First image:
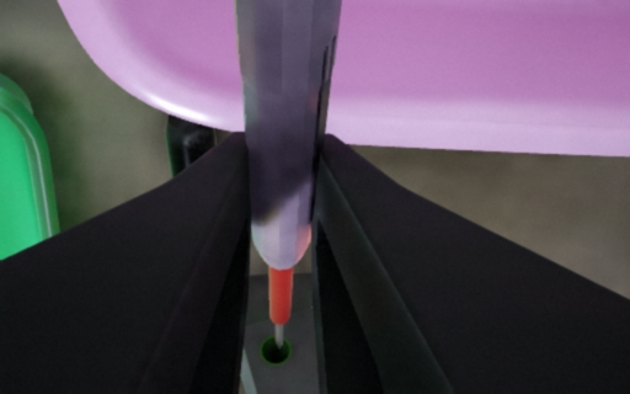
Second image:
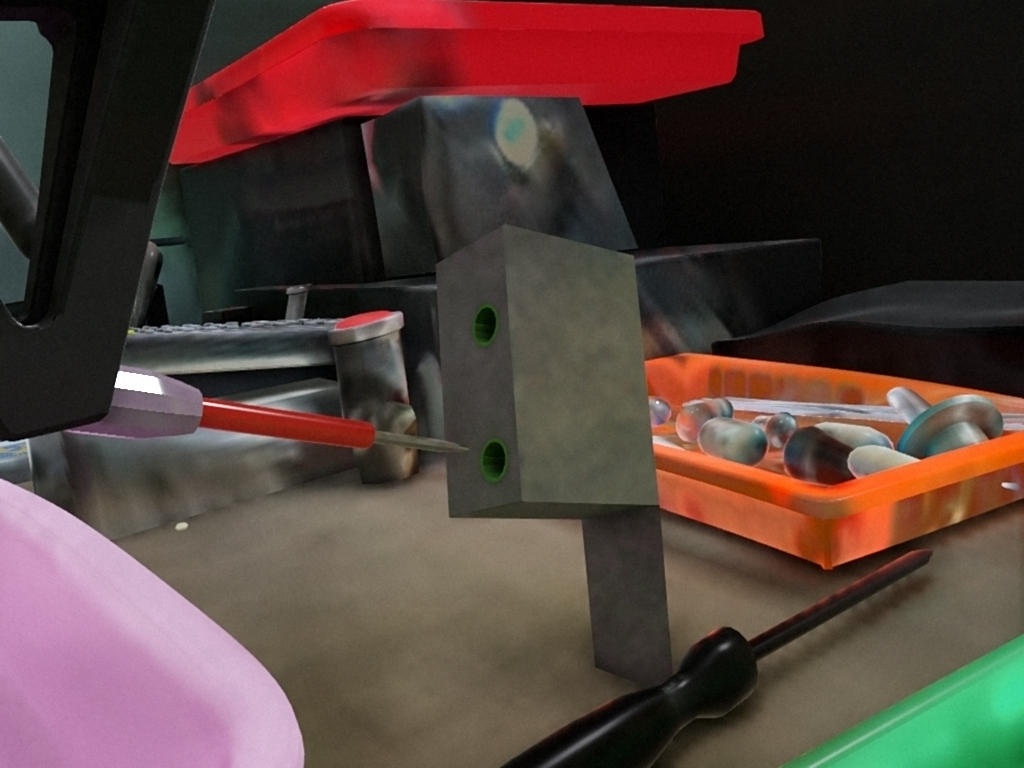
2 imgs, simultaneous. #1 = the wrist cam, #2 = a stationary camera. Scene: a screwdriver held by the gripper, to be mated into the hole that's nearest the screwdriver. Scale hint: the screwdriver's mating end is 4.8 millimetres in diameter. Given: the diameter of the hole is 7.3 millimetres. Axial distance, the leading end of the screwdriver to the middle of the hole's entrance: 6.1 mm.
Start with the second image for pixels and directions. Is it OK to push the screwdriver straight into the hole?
Not yet. Tilt the screwdriver's rear end 3° down in the image, pivoting on its leading end. Shift the screwdriver 1.7 mm down in the image. Then slide it straight in.
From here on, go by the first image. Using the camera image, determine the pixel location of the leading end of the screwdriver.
[279, 347]
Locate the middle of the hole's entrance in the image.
[275, 350]
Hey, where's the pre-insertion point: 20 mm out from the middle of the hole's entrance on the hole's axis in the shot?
[277, 318]
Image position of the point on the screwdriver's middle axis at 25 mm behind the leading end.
[280, 310]
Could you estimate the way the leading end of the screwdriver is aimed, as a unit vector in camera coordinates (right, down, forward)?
[-0.05, 0.52, 0.85]
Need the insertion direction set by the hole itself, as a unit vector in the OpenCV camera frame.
[-0.07, 0.57, 0.82]
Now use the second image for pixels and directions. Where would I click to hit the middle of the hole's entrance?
[493, 460]
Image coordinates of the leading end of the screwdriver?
[467, 449]
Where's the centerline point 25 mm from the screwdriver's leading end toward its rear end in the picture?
[353, 433]
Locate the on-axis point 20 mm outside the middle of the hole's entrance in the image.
[406, 455]
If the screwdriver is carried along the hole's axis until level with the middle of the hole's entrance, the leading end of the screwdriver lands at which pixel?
[492, 451]
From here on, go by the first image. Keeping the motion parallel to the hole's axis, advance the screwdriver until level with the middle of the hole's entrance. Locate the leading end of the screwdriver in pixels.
[278, 356]
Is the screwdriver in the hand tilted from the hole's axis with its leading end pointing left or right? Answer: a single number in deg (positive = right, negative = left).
1
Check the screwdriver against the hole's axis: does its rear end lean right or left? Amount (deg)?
1° left
